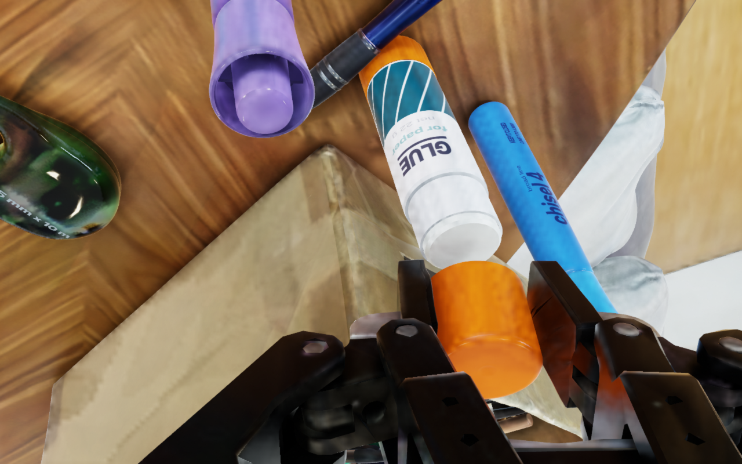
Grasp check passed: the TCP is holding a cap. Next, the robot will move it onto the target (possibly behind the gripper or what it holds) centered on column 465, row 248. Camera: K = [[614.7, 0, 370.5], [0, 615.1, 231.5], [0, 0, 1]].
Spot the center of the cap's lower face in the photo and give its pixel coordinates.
(472, 294)
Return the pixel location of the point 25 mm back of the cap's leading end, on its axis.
(485, 370)
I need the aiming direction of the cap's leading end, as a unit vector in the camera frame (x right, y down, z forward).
[0.00, -0.67, 0.74]
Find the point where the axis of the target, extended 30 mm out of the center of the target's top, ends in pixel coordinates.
(498, 334)
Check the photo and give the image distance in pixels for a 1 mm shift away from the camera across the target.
2.1
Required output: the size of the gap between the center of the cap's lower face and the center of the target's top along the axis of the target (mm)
15.0 mm
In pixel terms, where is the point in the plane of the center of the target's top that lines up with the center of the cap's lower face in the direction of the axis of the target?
(457, 254)
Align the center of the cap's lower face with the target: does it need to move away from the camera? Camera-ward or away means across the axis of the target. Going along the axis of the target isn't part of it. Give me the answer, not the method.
No
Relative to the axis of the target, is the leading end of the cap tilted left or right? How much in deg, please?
Right, 8 deg
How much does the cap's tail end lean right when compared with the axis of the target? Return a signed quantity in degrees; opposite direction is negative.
-8
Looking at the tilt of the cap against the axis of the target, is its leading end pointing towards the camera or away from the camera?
Away
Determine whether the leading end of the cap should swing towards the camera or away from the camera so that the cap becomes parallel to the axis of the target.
Towards
